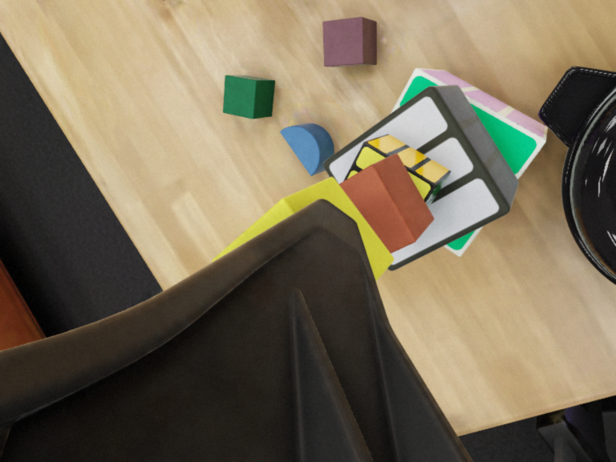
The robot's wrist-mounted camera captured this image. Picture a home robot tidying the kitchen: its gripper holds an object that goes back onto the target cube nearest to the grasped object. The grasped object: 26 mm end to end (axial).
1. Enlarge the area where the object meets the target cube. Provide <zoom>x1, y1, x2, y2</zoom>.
<zoom>220, 130, 480, 390</zoom>
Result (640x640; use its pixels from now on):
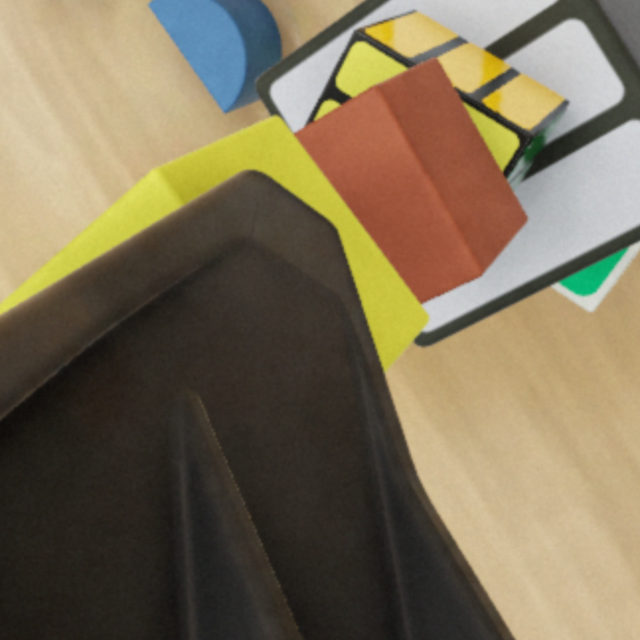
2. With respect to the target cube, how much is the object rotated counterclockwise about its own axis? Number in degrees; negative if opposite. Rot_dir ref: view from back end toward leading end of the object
8
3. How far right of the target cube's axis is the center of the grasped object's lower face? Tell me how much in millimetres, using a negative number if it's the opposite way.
0.1
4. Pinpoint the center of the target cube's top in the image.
(341, 227)
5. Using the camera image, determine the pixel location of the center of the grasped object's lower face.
(266, 280)
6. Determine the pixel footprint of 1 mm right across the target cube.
7.8
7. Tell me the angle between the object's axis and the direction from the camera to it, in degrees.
30°
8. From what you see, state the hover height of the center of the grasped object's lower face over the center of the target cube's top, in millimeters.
22.4 mm
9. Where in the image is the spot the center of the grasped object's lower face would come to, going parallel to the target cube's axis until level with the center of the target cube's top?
(342, 225)
